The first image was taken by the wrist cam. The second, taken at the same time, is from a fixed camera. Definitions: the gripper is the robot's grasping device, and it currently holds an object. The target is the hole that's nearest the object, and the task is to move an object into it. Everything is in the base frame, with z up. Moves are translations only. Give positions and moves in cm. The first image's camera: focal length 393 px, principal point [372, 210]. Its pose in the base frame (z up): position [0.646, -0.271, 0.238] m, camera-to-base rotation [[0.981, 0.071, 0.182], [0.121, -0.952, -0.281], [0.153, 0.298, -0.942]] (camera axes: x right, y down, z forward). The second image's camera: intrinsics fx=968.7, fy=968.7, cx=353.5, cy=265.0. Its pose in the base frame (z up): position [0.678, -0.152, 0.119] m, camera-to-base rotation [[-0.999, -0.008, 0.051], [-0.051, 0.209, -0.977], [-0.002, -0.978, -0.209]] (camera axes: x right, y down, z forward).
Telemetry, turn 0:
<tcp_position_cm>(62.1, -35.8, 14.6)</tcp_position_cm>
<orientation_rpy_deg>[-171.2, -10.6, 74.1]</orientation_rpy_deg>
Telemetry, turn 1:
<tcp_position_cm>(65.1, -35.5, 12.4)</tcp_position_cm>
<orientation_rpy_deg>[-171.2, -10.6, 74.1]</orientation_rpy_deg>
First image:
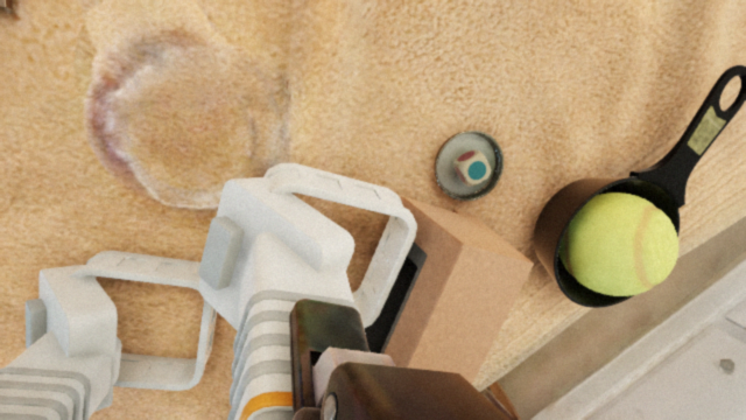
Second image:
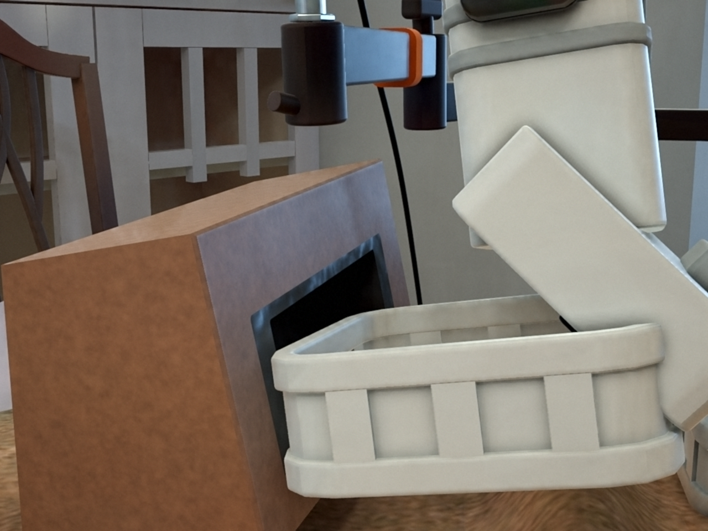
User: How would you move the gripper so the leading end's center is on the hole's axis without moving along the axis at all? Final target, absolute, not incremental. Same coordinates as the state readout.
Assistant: (64.4, -38.4, 12.9)
